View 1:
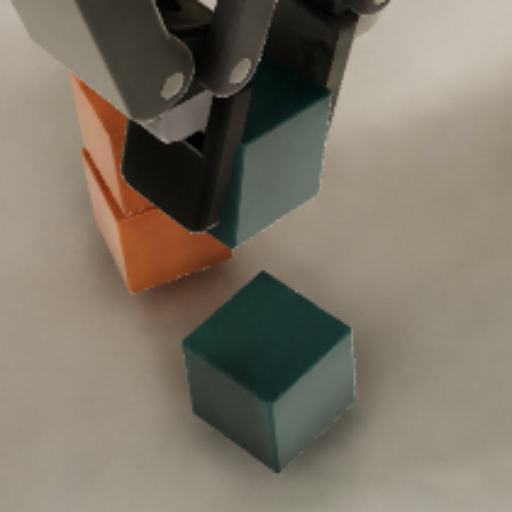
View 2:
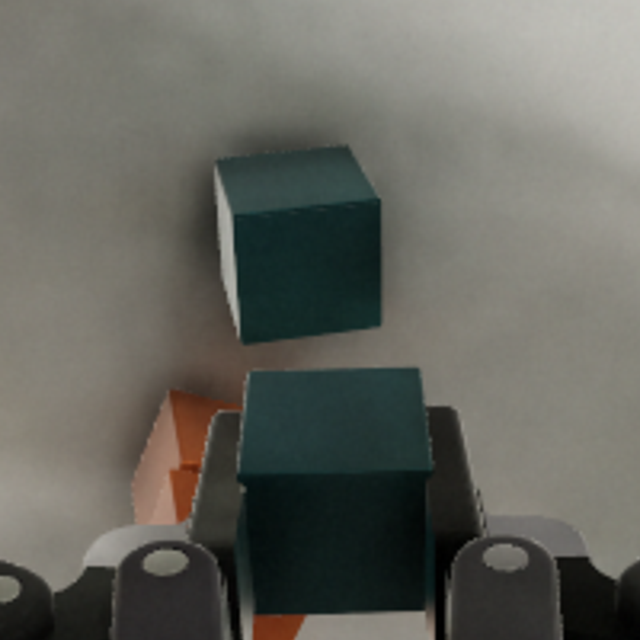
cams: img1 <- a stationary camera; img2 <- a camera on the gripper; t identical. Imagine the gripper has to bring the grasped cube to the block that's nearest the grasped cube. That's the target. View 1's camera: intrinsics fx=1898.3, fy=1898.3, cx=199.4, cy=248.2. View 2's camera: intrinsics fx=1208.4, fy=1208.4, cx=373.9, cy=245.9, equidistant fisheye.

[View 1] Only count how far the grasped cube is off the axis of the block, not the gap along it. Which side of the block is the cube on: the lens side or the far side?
the far side
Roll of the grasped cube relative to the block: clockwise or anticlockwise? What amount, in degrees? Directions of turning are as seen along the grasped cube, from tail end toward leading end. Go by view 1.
0 degrees
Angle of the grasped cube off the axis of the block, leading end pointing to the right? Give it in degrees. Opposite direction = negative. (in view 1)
-9
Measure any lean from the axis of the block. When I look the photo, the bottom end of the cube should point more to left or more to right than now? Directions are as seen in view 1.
right
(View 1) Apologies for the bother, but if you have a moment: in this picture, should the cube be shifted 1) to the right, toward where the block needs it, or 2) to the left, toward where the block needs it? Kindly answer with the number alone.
1
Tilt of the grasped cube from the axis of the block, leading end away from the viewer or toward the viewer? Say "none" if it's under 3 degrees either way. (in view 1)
Toward
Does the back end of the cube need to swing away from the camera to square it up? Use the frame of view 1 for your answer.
No
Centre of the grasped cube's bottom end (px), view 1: (229, 192)
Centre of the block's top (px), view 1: (266, 334)
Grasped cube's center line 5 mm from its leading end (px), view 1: (231, 172)
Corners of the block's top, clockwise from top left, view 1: (178, 340), (262, 266), (354, 327), (270, 405)
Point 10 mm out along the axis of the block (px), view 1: (262, 303)
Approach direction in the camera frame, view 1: [0.10, 0.65, 0.75]
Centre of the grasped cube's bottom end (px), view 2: (336, 437)
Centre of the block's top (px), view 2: (310, 274)
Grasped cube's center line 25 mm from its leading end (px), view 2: (337, 546)
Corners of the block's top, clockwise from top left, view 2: (230, 215), (383, 198), (384, 329), (240, 348)
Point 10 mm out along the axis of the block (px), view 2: (322, 303)
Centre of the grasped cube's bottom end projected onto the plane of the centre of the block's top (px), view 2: (294, 324)
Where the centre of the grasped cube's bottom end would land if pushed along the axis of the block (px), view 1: (243, 302)
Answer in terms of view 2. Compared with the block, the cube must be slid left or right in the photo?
Right
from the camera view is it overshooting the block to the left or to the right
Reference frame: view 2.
to the left
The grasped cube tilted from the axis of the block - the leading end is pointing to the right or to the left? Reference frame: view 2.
Right
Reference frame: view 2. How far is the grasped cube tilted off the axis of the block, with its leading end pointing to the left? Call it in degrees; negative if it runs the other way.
-11
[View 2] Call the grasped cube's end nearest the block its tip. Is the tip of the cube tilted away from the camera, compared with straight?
Yes
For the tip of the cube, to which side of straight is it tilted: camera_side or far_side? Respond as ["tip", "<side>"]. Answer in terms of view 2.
["tip", "far_side"]
